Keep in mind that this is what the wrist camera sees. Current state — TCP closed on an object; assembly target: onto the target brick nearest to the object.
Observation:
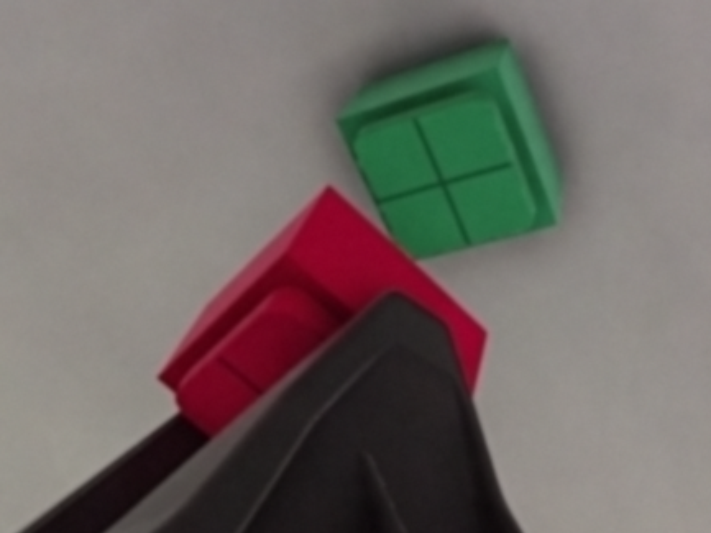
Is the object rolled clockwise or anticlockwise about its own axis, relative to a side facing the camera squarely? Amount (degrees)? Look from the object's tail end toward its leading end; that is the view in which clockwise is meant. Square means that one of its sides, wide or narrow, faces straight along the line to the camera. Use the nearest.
20 degrees clockwise

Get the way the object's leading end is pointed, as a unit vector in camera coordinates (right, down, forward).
[0.29, -0.61, 0.74]

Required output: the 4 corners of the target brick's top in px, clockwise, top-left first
(345, 138), (486, 93), (538, 229), (403, 263)

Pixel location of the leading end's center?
(341, 317)

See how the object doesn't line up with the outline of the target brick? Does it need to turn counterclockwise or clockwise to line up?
clockwise

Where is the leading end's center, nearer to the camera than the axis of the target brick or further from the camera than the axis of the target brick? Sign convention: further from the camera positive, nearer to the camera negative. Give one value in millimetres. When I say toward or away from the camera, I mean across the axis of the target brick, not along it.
+10.5

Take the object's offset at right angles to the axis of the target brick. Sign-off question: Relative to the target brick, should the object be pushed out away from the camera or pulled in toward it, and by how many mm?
In toward the camera, 10.5 mm

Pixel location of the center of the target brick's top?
(442, 183)

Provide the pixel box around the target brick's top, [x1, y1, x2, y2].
[345, 93, 538, 263]

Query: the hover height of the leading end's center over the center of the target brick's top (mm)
33.6

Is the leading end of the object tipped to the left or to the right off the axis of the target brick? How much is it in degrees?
0 degrees

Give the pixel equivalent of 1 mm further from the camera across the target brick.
5.0

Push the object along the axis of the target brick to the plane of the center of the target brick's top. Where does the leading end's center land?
(390, 215)
